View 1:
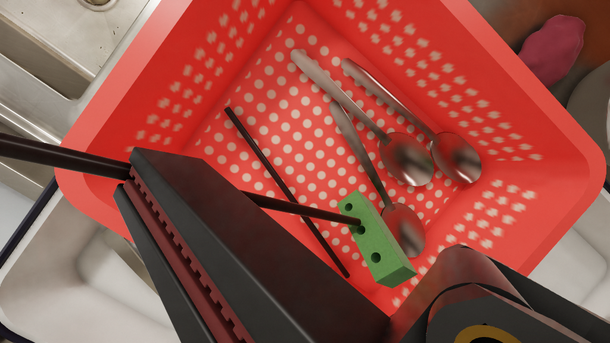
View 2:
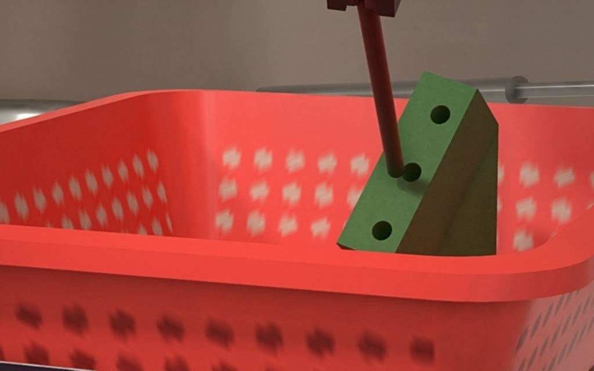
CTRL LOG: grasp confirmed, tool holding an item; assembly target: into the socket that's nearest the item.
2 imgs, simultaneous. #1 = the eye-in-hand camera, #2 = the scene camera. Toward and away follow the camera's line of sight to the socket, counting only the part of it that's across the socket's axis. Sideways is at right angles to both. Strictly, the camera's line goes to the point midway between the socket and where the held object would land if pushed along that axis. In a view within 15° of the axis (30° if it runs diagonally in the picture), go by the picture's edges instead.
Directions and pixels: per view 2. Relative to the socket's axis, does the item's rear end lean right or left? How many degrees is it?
12° right
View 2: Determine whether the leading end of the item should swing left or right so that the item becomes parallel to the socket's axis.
Right
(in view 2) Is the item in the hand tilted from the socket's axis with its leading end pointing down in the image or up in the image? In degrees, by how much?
1° down
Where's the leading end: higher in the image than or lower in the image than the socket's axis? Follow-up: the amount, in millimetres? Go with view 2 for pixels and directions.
1 mm lower
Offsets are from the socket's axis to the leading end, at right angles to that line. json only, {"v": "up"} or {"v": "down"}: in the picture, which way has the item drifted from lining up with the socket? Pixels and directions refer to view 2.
{"v": "down"}
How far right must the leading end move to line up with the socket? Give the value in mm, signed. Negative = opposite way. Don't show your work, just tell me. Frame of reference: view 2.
3
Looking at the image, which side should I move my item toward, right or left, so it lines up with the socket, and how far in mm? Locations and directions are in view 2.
Right, 3 mm
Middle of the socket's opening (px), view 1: [360, 230]
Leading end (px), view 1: [357, 222]
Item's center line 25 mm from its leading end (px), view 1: [335, 217]
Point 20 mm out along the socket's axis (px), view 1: [346, 220]
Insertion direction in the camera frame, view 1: [0.60, 0.45, 0.66]
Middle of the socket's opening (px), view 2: [411, 172]
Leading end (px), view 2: [396, 170]
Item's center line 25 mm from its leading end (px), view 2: [389, 134]
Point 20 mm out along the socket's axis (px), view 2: [393, 146]
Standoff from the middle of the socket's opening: 6 mm
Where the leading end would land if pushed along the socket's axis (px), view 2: [401, 177]
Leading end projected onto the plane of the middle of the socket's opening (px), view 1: [361, 225]
